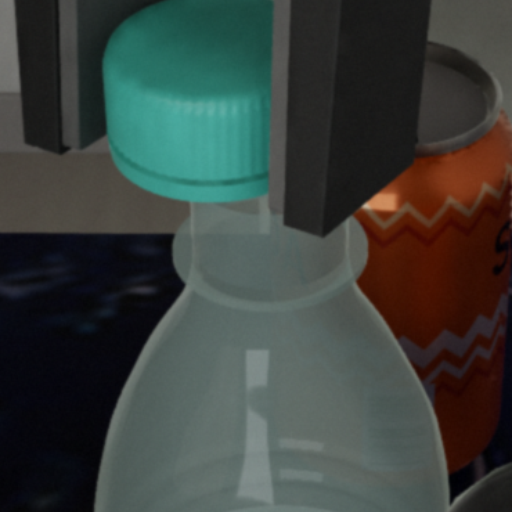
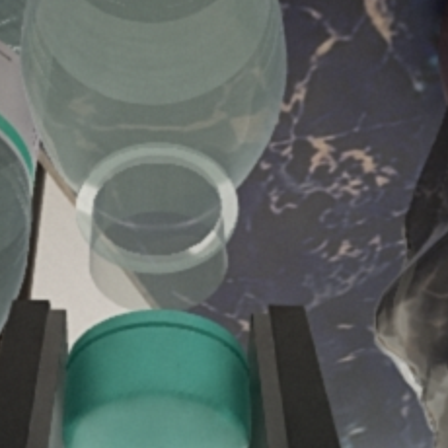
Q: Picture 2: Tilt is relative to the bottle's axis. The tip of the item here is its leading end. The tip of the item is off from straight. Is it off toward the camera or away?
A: toward
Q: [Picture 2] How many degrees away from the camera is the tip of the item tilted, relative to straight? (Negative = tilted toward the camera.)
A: -3°
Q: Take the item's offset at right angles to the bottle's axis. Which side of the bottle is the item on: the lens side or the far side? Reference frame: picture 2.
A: the far side
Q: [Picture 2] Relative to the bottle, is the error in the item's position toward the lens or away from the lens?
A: Away from the lens
